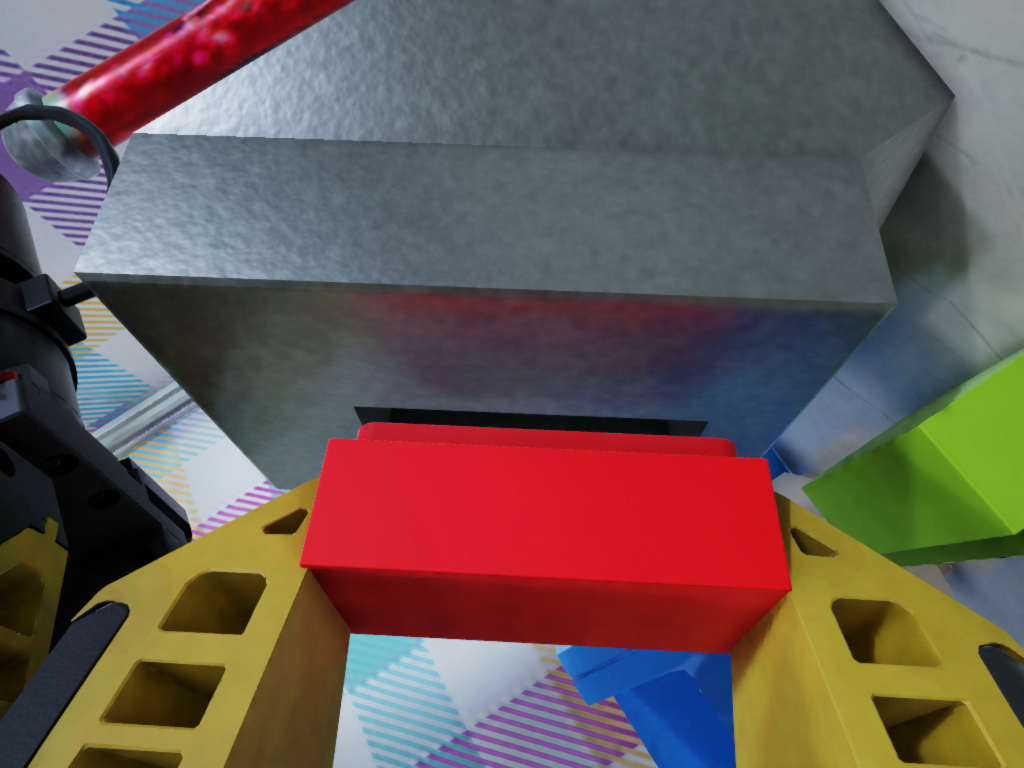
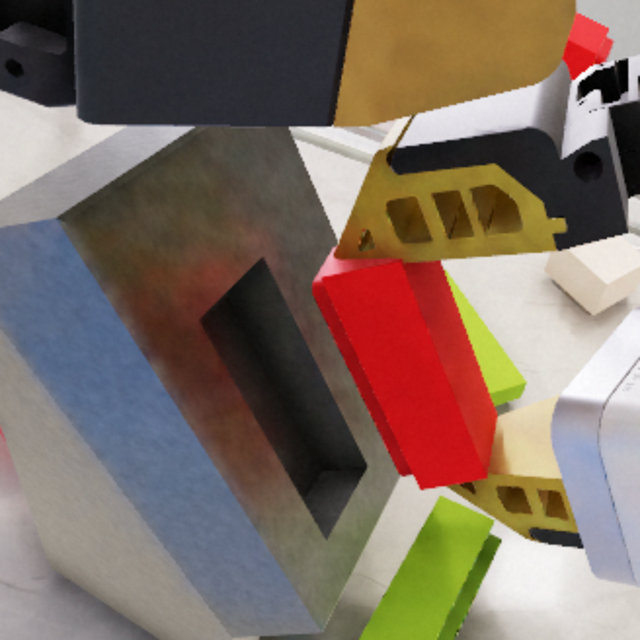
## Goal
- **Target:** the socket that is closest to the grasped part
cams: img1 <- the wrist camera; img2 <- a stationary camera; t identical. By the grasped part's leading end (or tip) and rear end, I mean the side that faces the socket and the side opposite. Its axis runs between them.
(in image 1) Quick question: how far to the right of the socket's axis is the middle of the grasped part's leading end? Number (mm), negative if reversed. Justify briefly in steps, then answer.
Leading end at (543, 470), socket at (528, 447)
Gap along the axis ≈ 12.0 mm
Pushed straight in, it lands at (544, 406)
Its miss has a component of 15.0 px to the right
Scale that way ≈ 5.3 px/mm
Offset = 15.0 / 5.3 = 2.8 mm
Answer: 2.8

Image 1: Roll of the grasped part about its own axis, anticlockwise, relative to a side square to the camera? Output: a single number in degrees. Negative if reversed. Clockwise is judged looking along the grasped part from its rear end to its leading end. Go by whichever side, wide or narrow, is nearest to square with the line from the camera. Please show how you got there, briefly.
Across its leading end, its midline runs from (369, 462) to (718, 478)
Square to the camera, that would run from (370, 464) to (719, 476)
So it's rolled about 2° clockwise
Answer: -2

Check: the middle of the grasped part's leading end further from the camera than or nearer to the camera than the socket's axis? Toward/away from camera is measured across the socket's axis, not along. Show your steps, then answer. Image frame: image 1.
Image 1: leading end at (543, 470), socket at (528, 447)
Image 2: leading end at (369, 366), socket at (295, 404)
Let g be the gap along the axis, d the offset away from image 1's camera, and s the offset to the right in image 1
s ≈ 2.8 mm
In image 1 it looks 3.7 mm out along the axis: 0.92 g + 0.38 d = 3.7
In image 2 it looks 19.9 mm out along the axis: 0.84 g - 0.46 d + 0.28 s = 19.9
Solving: g = 12.1 mm, d = -19.5 mm
Answer: nearer

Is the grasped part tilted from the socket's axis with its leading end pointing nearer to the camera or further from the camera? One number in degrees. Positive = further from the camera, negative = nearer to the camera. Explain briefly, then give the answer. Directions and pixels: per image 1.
Leading end at (543, 470)
20 mm back along its center line: (539, 587)
If it were straight, that would be at (539, 592)
The difference has a component of 3.6 px nearer to the camera
At about 1.29 px/mm, that's 3.6 / 1.29 = 2.8 mm
Its rear end leans asin(2.8 / 20) = 8° that way, so its leading end points further from the camera
Answer: 8

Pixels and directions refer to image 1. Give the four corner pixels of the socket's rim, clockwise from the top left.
(353, 406), (709, 421), (671, 481), (382, 468)

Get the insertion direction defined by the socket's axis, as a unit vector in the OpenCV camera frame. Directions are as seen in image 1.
[0.05, -0.88, 0.46]

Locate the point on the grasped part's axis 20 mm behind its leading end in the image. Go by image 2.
(441, 352)

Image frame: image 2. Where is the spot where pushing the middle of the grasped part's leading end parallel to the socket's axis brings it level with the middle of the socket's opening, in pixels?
(329, 371)

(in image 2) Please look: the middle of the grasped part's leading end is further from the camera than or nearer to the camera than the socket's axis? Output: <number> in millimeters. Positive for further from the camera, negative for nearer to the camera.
18.3

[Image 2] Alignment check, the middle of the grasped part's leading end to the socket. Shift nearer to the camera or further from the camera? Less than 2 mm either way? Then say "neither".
nearer

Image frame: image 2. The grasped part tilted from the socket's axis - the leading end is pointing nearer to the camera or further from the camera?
nearer

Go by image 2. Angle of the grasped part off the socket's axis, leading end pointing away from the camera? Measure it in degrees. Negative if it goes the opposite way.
-7
